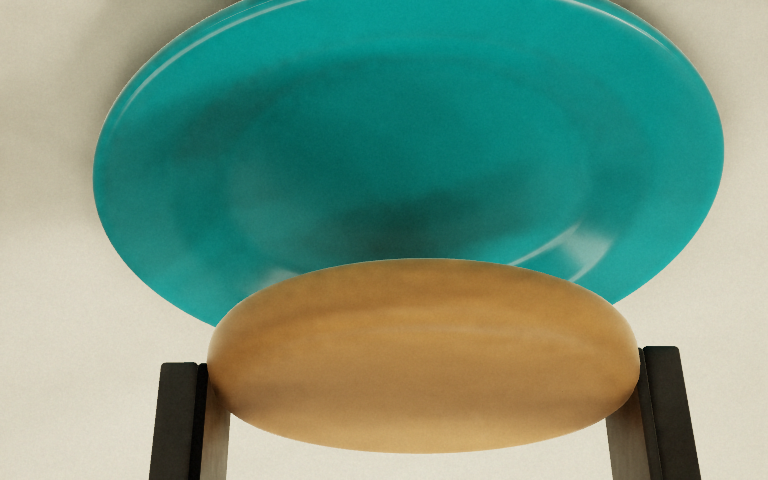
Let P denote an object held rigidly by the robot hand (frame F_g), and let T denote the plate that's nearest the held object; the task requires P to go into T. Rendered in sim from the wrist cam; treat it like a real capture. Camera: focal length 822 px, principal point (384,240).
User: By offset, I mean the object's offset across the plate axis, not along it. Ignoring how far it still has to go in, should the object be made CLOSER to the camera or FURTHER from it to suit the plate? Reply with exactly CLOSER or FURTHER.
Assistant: CLOSER
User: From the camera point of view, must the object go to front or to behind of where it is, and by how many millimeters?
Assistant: To front, 6 mm
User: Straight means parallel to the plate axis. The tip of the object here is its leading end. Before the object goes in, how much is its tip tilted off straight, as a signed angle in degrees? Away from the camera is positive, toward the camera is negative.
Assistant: -6°
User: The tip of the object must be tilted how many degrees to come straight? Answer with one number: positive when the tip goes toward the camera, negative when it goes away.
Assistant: -6°
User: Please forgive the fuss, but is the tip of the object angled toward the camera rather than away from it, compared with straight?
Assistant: Yes
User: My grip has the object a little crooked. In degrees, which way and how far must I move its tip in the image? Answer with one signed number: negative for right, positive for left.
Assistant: 3°
